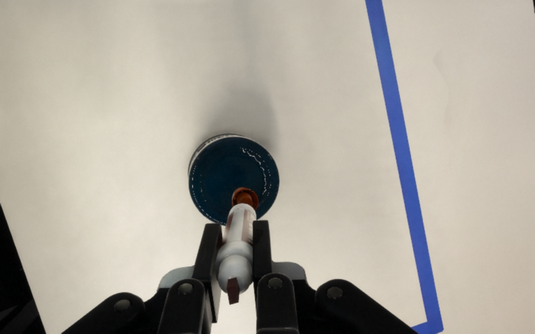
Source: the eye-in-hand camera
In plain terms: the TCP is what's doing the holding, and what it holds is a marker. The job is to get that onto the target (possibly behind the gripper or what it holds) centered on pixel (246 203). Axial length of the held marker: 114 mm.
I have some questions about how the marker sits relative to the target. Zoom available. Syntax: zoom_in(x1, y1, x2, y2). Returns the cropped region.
zoom_in(190, 160, 290, 260)
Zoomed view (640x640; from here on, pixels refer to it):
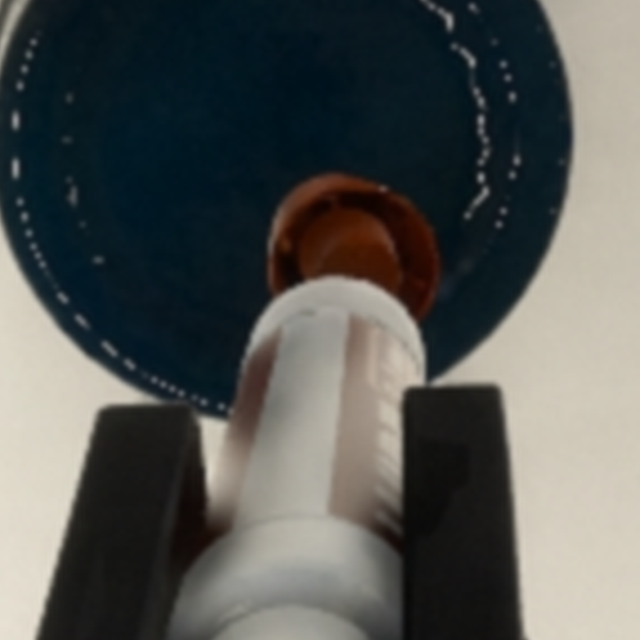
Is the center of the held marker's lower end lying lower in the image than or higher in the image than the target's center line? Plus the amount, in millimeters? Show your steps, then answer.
Leading end at [335, 362], target at [360, 278]
Gap along the axis ≈ 10.7 mm
Pushed straight on, it lands at [325, 340]
Its miss has a component of 60.3 px toward the bottom of the picture
Scale that way ≈ 9.22 px/mm
Offset = 60.3 / 9.22 = 6.5 mm
=> Lower, 6.5 mm
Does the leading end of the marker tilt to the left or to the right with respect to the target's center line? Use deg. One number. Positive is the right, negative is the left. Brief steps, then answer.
Leading end at [335, 362]
50 mm back along its center line: [317, 504]
If it were straight, that would be at [402, 503]
The difference has a component of 84.5 px to the left
At about 12.62 px/mm, that's 84.5 / 12.62 = 6.7 mm
Its tail end leans asin(6.7 / 50) = 8° that way, so its leading end points to the right
=> +8
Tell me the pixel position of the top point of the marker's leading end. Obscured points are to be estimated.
[335, 276]
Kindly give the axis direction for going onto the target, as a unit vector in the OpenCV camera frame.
[-0.18, -0.08, 0.98]
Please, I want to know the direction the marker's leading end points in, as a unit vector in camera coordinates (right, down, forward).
[-0.04, -0.08, 1.00]
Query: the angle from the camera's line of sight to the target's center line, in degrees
13 degrees
